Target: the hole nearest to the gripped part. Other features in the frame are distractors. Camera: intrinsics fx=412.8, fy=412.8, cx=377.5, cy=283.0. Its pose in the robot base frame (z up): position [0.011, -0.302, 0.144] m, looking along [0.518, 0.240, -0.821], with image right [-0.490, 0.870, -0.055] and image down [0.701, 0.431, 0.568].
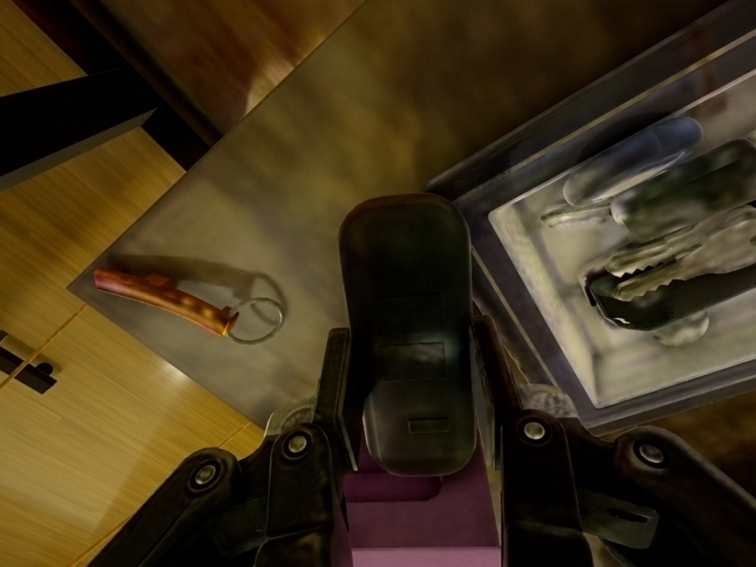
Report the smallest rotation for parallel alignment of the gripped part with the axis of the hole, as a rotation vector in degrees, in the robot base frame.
[-8, 10, 0]
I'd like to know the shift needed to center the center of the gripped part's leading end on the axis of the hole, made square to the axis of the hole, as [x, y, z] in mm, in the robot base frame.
[8.7, -11.6, 0.9]
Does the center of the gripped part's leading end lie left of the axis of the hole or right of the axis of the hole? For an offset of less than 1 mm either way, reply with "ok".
Right
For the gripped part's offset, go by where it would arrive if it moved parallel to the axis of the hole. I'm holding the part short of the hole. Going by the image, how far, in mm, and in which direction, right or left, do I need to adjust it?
14.5 mm, left
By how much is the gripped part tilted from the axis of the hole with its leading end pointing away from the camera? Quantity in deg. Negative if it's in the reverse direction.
-13
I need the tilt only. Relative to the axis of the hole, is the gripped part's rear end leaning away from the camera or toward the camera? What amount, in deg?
Away, 13 degrees
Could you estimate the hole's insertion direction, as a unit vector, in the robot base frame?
[0.80, 0.60, 0.00]
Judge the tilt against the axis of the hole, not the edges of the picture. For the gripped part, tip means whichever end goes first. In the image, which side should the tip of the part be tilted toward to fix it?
Right
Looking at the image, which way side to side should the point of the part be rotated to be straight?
Right
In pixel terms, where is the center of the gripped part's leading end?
(423, 468)
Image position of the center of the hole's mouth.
(382, 475)
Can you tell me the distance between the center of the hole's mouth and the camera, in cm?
15.9 cm
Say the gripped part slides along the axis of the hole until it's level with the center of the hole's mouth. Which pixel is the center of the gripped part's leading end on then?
(424, 472)
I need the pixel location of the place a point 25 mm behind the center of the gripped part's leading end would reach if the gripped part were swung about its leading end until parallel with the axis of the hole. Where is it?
(418, 422)
